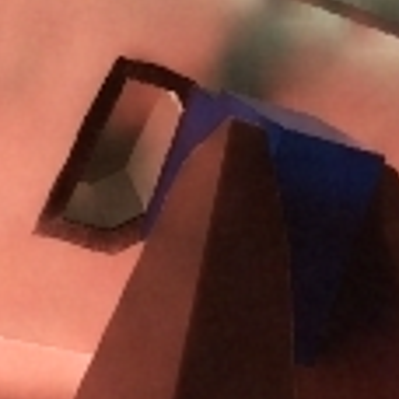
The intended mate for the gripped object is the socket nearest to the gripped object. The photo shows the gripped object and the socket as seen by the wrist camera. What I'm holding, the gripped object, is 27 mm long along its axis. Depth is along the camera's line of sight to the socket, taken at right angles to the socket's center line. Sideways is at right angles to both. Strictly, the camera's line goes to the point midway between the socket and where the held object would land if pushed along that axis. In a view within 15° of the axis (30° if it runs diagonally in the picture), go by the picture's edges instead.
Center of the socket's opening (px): (131, 159)
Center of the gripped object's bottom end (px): (199, 167)
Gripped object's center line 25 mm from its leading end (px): (290, 242)
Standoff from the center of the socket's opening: 5 mm
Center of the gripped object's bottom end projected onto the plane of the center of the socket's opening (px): (187, 147)
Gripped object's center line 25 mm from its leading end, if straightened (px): (270, 288)
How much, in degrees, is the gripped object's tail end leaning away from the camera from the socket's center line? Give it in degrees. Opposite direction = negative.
-7
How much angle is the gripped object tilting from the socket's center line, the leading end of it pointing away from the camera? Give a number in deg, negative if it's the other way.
7
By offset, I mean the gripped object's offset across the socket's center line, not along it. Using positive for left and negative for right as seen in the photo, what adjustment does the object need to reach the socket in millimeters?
+6 mm
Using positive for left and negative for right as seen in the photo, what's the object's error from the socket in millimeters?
-6 mm
